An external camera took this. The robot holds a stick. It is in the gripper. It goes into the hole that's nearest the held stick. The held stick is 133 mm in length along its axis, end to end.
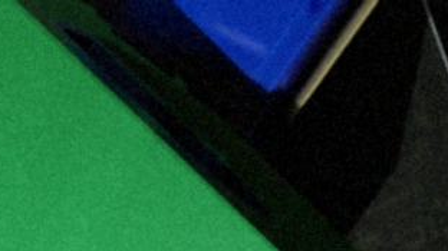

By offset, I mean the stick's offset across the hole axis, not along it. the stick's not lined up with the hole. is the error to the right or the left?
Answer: to the left

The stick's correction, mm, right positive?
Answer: 2.5 mm

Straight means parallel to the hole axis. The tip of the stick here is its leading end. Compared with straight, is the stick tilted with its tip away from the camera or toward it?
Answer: It's tilted with its tip toward the camera.

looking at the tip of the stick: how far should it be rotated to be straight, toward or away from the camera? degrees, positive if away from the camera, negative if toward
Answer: +4°

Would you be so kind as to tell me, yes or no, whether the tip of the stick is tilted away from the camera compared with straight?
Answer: No

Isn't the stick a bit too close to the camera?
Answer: No

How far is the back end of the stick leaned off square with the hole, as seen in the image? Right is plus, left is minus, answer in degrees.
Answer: -6°

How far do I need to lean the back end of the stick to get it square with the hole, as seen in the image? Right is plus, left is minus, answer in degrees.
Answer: 6°
